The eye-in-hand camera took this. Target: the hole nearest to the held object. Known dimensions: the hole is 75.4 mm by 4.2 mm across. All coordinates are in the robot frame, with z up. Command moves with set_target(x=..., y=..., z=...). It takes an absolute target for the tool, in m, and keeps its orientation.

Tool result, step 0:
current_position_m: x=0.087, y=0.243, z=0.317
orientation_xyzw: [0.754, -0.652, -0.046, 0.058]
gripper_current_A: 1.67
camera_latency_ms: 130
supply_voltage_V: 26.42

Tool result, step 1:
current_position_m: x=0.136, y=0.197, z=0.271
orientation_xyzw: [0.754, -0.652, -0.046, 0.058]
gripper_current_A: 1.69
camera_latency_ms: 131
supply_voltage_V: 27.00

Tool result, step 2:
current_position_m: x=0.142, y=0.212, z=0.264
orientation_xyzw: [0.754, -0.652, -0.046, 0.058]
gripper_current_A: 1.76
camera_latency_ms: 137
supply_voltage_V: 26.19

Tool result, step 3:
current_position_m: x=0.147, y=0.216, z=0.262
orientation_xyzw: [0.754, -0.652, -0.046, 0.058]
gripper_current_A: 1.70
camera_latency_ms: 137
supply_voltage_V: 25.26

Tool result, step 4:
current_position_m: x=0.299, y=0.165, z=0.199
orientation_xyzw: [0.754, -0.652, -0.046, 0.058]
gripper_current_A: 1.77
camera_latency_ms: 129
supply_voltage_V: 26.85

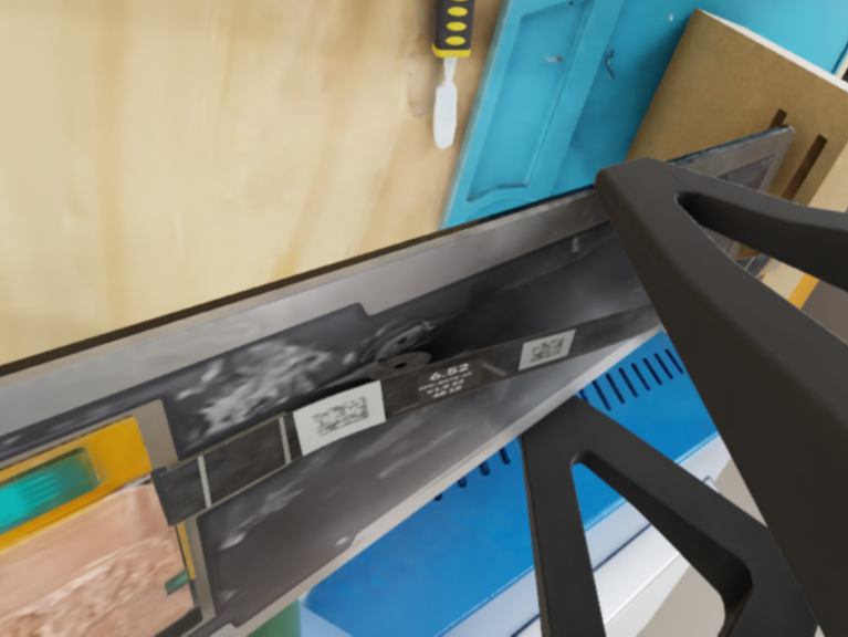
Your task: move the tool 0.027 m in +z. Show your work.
Now at x=0.299, y=0.165, z=0.199
Move by x=0.000, y=0.000, z=0.027
x: 0.299 + 0.000 = 0.299
y: 0.165 + 0.000 = 0.165
z: 0.199 + 0.027 = 0.226
Answer: set_target(x=0.299, y=0.165, z=0.226)
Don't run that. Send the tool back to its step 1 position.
set_target(x=0.136, y=0.197, z=0.271)
